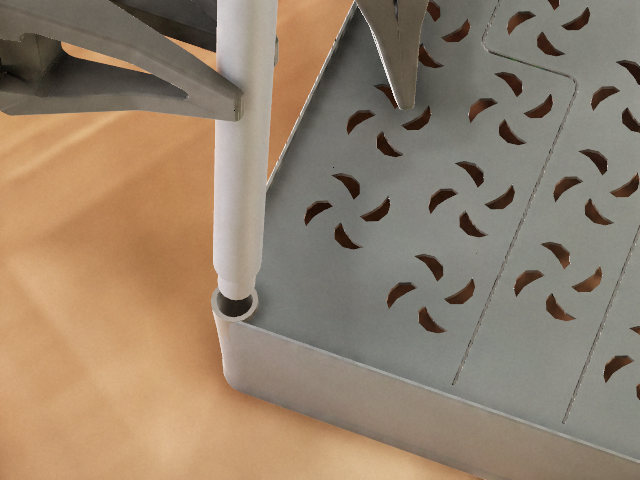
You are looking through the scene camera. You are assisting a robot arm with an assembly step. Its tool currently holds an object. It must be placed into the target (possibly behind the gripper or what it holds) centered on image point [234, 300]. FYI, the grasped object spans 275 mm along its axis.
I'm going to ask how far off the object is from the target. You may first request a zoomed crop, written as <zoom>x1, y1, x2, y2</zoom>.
<zoom>150, 230, 320, 400</zoom>
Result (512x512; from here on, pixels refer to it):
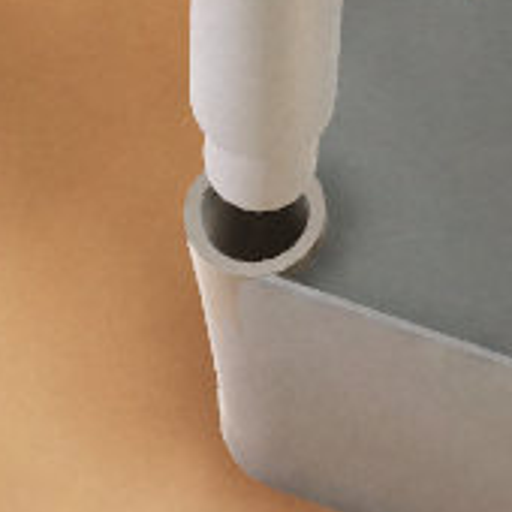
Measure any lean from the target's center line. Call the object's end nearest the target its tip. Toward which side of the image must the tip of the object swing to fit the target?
Right
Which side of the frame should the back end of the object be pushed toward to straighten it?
Left
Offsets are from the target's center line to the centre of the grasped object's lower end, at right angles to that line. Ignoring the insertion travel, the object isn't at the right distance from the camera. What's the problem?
It's too close to the camera.
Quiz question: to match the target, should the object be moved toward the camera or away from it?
Away from it
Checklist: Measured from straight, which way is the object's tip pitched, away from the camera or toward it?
The tip is pitched 4° away from the camera.
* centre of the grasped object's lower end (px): (260, 159)
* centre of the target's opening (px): (254, 212)
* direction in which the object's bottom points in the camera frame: [-0.05, 0.42, 0.91]
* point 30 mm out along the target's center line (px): (227, 95)
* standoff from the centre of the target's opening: 29.3 mm
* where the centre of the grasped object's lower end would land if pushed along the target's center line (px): (285, 272)
